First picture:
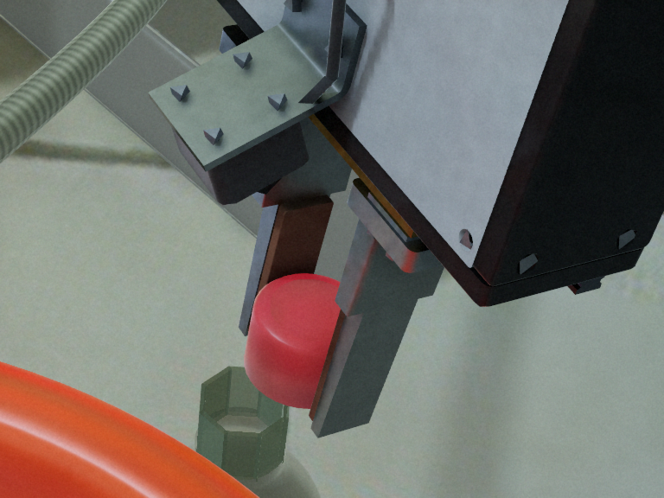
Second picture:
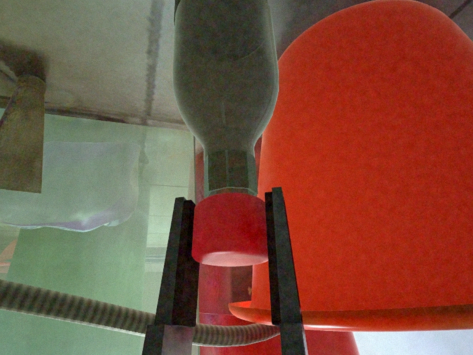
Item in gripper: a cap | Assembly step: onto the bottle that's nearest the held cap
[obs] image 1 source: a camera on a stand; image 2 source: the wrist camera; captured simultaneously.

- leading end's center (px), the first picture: (300, 370)
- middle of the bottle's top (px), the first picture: (244, 401)
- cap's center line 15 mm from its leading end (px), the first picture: (309, 331)
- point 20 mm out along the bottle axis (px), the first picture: (249, 352)
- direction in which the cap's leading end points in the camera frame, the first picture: [-0.16, 0.74, 0.65]
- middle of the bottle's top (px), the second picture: (231, 195)
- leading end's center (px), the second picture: (232, 205)
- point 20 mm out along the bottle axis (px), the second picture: (232, 237)
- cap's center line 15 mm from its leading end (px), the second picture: (232, 240)
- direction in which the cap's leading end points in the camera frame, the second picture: [-0.01, -0.89, 0.45]
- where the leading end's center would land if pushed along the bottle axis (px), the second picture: (231, 184)
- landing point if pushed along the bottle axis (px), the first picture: (297, 393)
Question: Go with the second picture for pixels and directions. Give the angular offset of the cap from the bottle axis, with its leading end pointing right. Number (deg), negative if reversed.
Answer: 2
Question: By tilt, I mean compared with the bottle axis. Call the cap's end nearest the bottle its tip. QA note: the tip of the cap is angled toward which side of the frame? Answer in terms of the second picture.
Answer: Right
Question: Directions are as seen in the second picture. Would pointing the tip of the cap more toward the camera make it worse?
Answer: No
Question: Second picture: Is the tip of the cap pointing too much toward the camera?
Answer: No
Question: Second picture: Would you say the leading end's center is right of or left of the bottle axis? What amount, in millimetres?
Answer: 0 mm
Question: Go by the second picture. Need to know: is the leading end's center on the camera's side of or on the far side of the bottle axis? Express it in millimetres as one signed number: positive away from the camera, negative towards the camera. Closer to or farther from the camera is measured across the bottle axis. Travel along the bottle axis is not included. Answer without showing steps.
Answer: -15
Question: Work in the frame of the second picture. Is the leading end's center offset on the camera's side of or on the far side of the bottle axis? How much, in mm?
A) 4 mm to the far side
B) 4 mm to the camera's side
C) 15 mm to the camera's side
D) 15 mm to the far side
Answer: C
